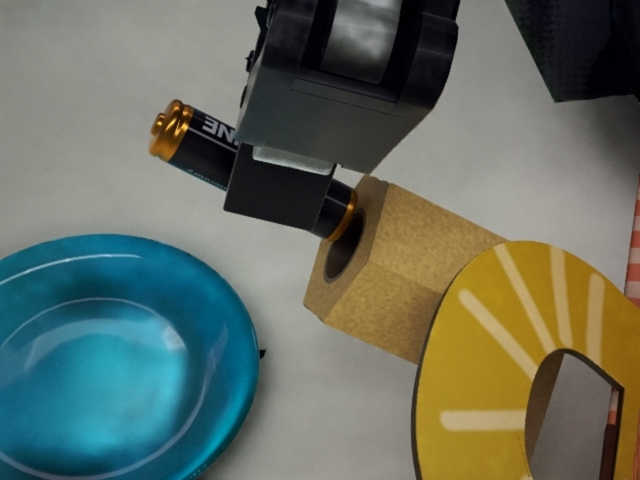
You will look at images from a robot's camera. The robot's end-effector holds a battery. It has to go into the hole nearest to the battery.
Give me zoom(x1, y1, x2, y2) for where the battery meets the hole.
zoom(110, 70, 400, 360)
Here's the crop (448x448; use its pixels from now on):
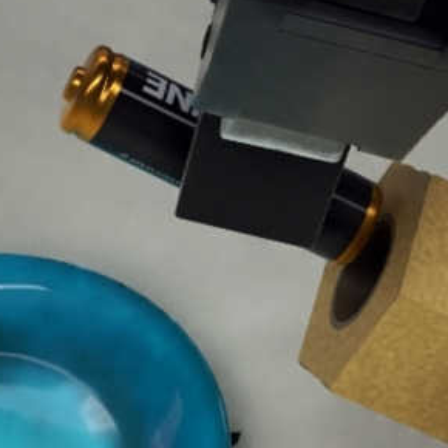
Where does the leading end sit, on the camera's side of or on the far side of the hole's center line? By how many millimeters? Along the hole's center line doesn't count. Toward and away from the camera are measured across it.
4.2 mm to the far side
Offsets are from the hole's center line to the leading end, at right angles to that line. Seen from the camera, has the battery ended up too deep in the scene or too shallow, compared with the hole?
Too deep
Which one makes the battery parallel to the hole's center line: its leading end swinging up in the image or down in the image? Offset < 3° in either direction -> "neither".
neither
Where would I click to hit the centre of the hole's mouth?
[362, 271]
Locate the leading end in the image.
[362, 227]
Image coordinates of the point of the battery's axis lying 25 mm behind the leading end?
[219, 156]
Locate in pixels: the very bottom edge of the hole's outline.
[337, 322]
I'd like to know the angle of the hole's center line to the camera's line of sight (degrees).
72.0
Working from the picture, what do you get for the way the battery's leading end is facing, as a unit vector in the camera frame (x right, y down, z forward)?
[0.86, 0.42, 0.28]
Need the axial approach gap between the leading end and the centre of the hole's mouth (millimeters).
1.7
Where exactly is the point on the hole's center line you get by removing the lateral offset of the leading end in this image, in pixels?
[352, 266]
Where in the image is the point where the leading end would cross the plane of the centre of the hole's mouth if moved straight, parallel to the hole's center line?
[371, 231]
